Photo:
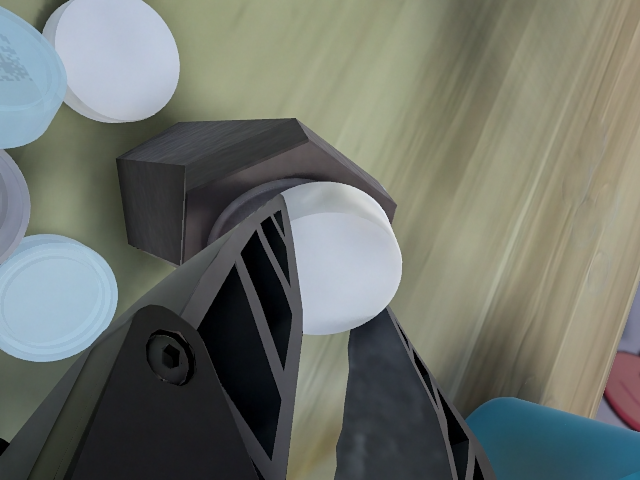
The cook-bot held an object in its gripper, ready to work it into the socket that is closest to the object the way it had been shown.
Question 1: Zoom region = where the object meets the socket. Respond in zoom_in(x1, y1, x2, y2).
zoom_in(210, 0, 560, 350)
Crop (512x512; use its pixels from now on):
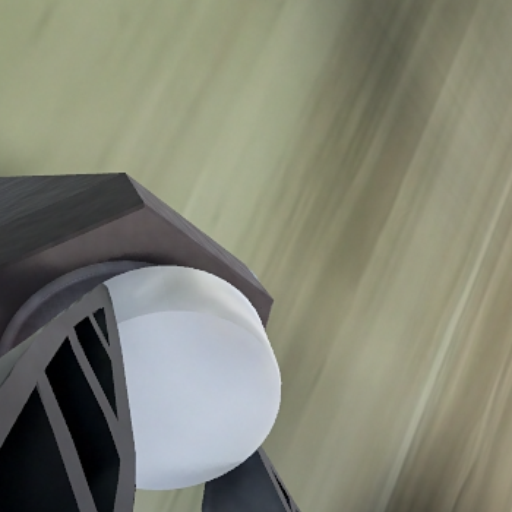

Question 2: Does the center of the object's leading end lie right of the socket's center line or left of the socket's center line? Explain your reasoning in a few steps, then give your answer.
Leading end at (160, 359), socket at (116, 370)
Gap along the axis ≈ 4.5 mm
Pushed straight in, it lands at (154, 344)
Its miss has a component of 44.8 px right
Scale that way ≈ 6.32 px/mm
Offset = 44.8 / 6.32 = 7.1 mm
Answer: right

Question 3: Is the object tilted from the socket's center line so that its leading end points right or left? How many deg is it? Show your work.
Leading end at (160, 359)
10 mm back along its center line: (167, 399)
If it were straight, that would be at (176, 396)
The difference has a component of 9.7 px left
At about 7.09 px/mm, that's 9.7 / 7.09 = 1.4 mm
Its back end leans asin(1.4 / 10) = 8° that way, so its leading end points right
Answer: right, 8°

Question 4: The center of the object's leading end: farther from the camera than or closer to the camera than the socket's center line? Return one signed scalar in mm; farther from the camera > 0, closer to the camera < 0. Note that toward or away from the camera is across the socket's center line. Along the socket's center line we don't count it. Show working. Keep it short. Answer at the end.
Leading end at (160, 359), socket at (116, 370)
Gap along the axis ≈ 4.5 mm
Pushed straight in, it lands at (154, 344)
Its miss has a component of 10.4 px closer to the camera
Scale that way ≈ 5.27 px/mm
Offset = 10.4 / 5.27 = 2.0 mm
Answer: -2.0

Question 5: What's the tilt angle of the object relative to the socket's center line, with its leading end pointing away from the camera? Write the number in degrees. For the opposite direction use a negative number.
0
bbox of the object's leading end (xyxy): [53, 264, 265, 440]
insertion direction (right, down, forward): [-0.23, -0.50, 0.83]
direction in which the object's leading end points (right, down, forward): [-0.10, -0.56, 0.82]
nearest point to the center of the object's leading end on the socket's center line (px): (121, 386)
